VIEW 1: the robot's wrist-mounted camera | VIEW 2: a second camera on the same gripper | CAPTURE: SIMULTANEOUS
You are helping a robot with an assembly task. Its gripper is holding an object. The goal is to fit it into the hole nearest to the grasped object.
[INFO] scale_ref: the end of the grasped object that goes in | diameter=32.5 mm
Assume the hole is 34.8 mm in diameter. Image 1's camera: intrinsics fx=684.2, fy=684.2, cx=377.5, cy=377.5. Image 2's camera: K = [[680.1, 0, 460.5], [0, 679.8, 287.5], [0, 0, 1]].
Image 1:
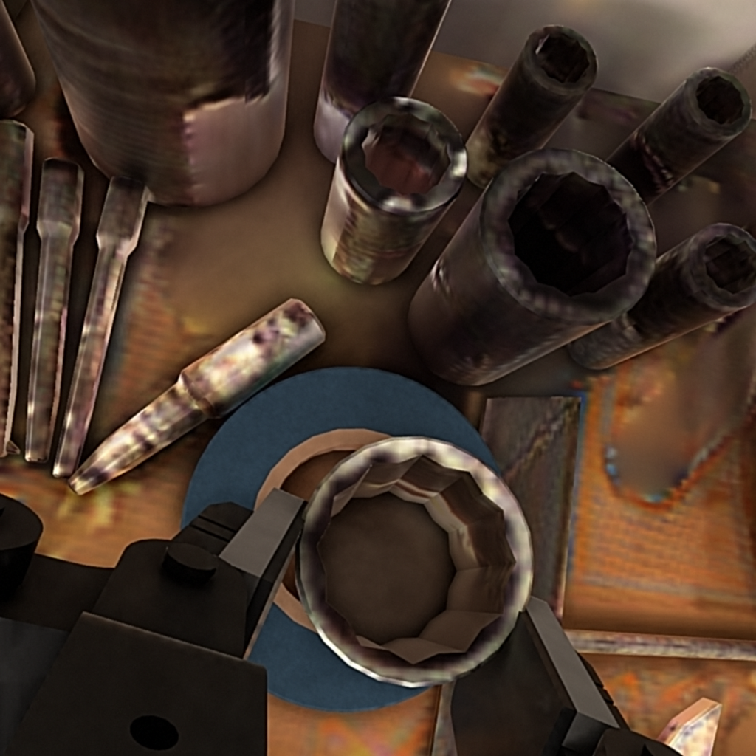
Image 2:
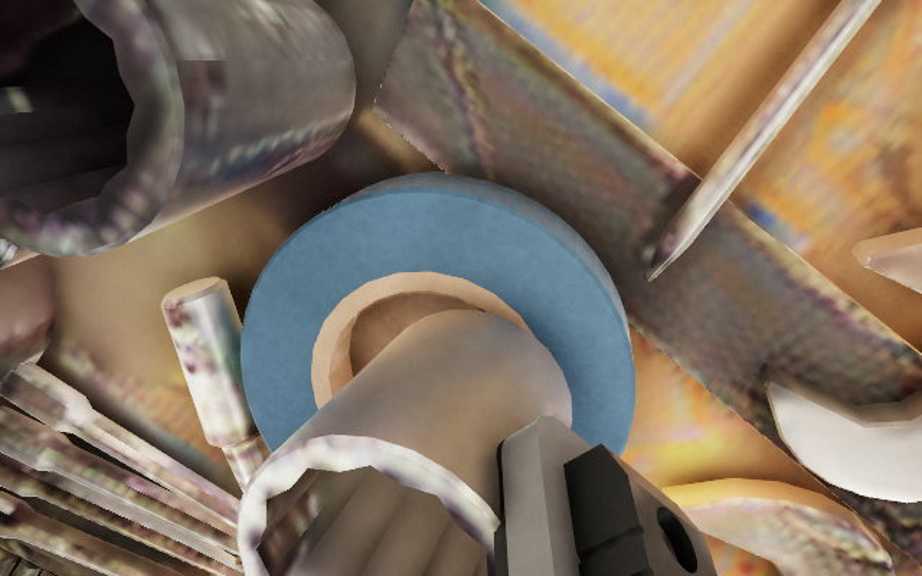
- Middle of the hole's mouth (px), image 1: (354, 530)
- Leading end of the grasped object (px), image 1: (377, 568)
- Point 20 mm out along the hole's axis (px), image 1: (373, 530)
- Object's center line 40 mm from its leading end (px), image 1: (417, 554)
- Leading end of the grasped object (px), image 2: (472, 402)
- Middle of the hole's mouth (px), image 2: (428, 388)
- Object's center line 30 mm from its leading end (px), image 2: (406, 518)
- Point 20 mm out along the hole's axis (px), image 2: (397, 453)
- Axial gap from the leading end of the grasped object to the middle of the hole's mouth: 3.8 mm
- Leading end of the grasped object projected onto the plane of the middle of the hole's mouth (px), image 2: (475, 391)
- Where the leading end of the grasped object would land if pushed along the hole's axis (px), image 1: (373, 567)
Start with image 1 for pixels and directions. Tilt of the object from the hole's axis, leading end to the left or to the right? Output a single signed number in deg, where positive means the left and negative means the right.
-3
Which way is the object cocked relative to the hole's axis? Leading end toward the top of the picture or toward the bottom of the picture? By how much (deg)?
Down, 6 degrees
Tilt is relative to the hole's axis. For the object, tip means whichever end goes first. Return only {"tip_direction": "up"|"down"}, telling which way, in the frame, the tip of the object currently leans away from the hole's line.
{"tip_direction": "down"}
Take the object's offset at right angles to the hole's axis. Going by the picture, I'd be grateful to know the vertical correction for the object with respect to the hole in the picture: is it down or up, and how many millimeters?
Up, 7.2 mm
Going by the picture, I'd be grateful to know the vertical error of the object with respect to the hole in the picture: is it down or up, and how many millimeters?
Down, 7.2 mm
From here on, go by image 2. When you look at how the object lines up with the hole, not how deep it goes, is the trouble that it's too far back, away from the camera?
No
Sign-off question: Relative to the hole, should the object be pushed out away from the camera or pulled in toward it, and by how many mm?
Out away from the camera, 3.0 mm
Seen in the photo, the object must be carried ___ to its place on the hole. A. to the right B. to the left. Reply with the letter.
B
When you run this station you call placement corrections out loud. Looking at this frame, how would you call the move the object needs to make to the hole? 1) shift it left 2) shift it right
1
